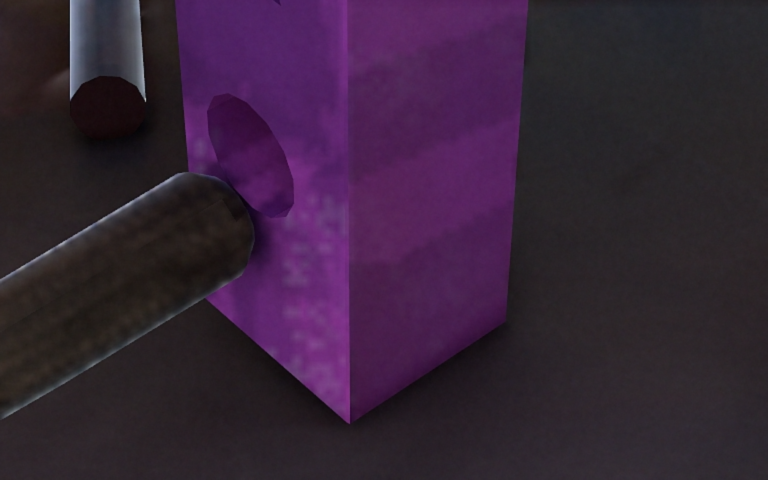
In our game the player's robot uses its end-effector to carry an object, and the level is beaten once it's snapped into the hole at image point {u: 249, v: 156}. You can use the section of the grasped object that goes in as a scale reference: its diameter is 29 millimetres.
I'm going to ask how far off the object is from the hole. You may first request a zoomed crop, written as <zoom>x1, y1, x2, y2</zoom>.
<zoom>0, 50, 390, 440</zoom>
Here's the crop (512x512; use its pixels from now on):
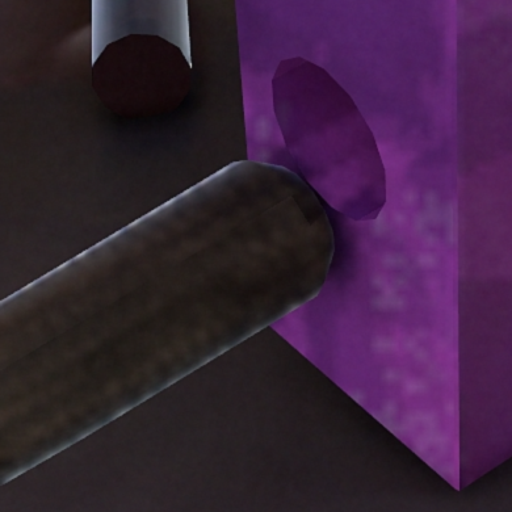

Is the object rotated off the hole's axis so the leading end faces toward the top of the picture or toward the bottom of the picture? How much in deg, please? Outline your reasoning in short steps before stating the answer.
Leading end at (300, 213)
50 mm back along its center line: (78, 347)
If it were straight, that would be at (77, 341)
The difference has a component of 6.0 px toward the bottom of the picture
At about 5.69 px/mm, that's 6.0 / 5.69 = 1.1 mm
Its rear end leans asin(1.1 / 50) = 1° that way, so its leading end points toward the top of the picture
Answer: up, 1°

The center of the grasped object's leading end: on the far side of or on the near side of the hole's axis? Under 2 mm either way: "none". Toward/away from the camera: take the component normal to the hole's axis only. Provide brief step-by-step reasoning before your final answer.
Leading end at (300, 213), hole at (328, 139)
Gap along the axis ≈ 2.8 mm
Pushed straight in, it lands at (312, 206)
Its miss has a component of 46.5 px to the far side
Scale that way ≈ 2.42 px/mm
Offset = 46.5 / 2.42 = 19.2 mm
Answer: far side
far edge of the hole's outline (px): (293, 160)
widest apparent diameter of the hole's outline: 181 px
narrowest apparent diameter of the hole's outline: 81 px
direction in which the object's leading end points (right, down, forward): [0.75, -0.48, 0.46]
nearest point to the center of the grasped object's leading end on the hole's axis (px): (316, 146)
